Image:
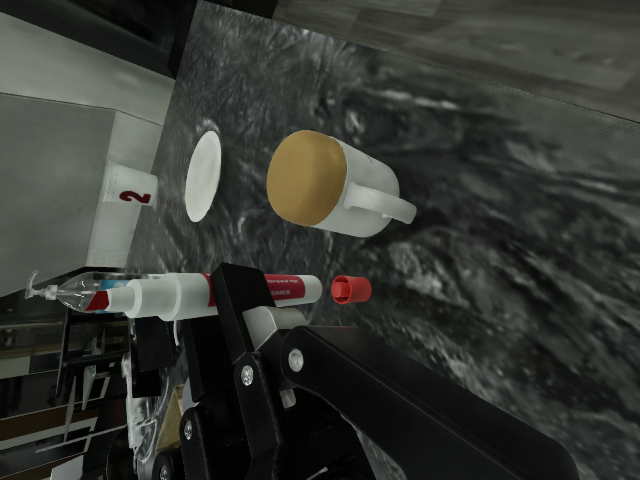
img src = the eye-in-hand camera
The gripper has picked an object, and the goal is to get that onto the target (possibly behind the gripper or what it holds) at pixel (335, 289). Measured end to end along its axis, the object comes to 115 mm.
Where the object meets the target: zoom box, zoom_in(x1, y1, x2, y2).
zoom_in(270, 250, 370, 350)
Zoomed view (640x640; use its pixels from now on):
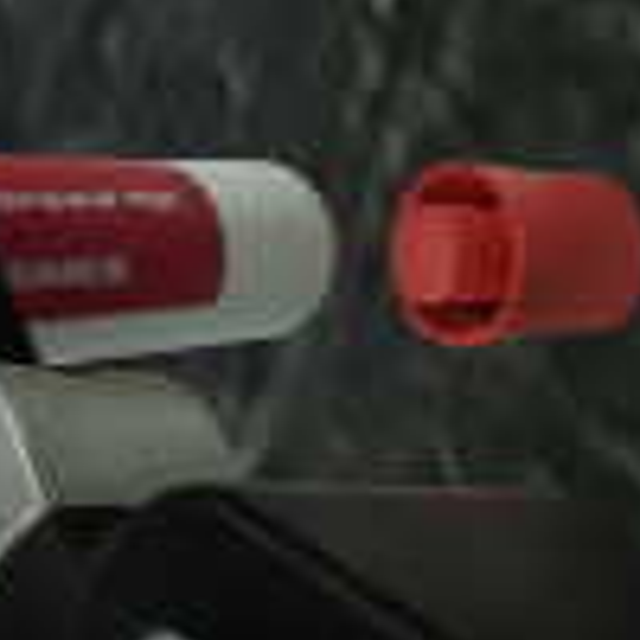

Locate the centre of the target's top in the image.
[421, 254]

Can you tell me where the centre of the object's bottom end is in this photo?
[265, 249]

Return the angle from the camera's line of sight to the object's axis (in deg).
34

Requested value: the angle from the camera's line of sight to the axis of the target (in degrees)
44

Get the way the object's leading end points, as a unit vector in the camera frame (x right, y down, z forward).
[0.53, 0.12, 0.84]

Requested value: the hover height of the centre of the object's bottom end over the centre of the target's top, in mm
13.7

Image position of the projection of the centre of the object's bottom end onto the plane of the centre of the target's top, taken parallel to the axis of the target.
[363, 247]

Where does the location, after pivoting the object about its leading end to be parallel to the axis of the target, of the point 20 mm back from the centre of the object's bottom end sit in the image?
[101, 251]

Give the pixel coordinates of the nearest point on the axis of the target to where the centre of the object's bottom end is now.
[323, 256]

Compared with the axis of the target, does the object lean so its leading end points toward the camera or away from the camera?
Away

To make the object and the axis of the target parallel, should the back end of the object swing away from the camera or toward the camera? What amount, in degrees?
15° away

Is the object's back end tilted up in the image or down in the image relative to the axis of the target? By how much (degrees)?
1° down

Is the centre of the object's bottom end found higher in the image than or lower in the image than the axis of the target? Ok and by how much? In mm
0.8 mm higher

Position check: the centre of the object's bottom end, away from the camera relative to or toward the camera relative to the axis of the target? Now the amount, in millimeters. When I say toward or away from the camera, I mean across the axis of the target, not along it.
8.4 mm away

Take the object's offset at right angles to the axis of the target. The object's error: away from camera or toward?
Away from the camera.
